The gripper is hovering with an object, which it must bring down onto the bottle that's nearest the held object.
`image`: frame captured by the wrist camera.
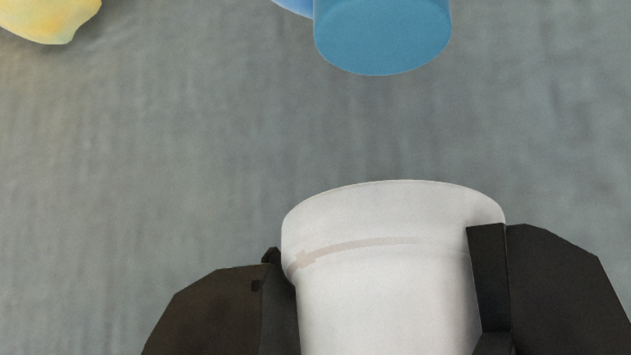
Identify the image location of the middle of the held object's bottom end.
(391, 223)
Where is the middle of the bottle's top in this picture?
(382, 39)
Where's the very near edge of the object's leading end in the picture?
(389, 177)
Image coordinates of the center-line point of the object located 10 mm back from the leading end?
(396, 310)
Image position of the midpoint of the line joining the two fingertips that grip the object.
(405, 275)
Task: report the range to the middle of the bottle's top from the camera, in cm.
8.1 cm
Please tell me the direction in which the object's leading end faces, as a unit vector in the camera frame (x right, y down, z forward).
[-0.01, -0.91, 0.42]
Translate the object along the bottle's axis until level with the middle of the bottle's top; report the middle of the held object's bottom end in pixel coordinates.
(384, 87)
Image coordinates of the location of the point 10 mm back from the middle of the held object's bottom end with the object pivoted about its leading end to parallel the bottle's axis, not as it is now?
(395, 310)
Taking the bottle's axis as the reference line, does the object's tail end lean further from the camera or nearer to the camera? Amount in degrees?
0°
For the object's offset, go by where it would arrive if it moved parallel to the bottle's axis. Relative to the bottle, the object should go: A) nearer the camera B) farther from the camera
A
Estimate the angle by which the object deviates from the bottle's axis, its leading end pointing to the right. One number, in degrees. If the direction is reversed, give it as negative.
0
